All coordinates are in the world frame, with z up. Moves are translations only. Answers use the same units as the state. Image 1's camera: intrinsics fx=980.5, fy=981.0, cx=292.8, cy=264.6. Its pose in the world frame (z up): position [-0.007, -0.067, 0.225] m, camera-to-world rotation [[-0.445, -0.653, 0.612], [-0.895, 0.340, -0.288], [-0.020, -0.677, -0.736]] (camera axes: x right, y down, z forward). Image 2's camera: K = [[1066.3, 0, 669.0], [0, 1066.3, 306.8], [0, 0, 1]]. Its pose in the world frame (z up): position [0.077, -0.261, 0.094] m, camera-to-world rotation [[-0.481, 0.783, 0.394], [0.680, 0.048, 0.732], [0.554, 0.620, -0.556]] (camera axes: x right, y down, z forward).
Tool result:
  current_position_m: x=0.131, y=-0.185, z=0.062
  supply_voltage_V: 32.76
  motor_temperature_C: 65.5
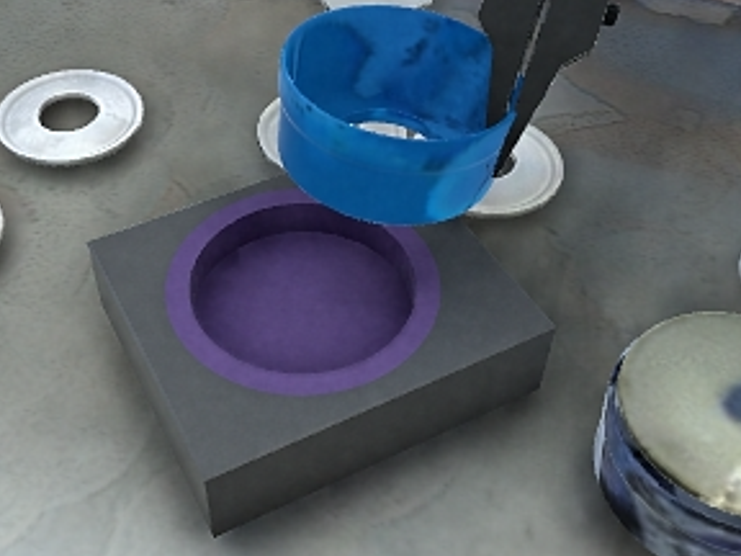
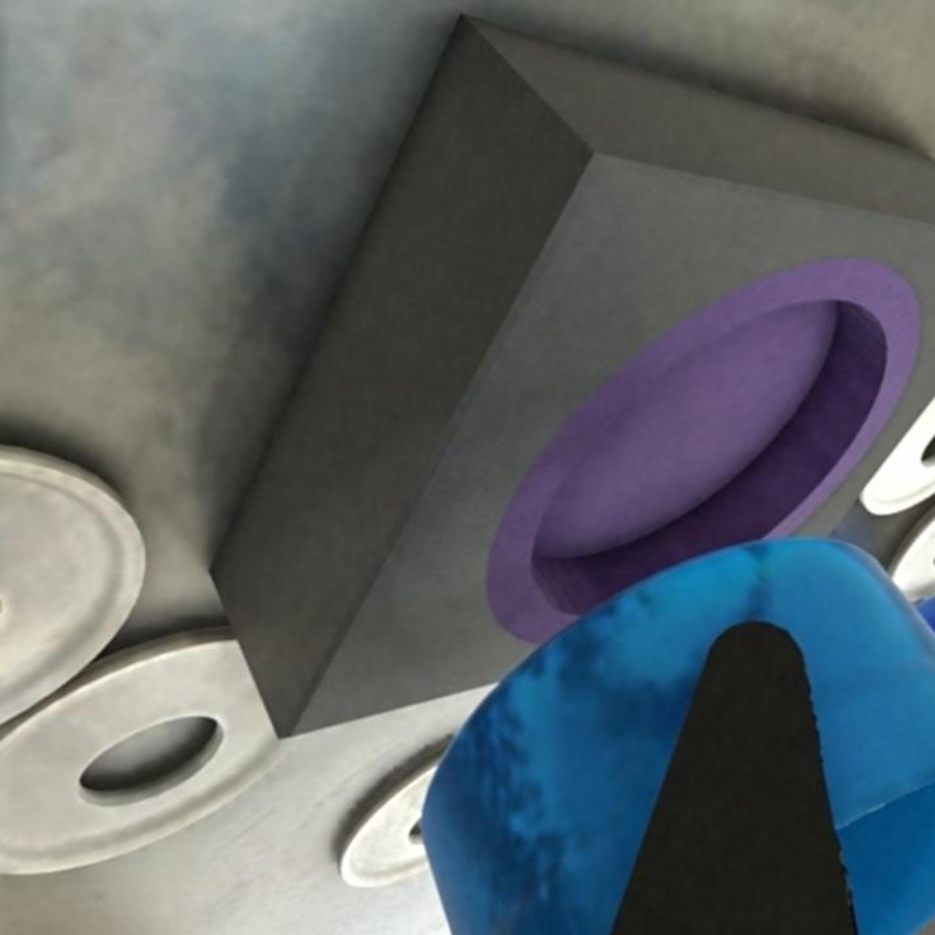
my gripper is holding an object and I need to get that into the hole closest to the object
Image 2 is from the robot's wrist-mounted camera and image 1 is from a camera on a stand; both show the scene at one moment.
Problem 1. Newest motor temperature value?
65.5 C
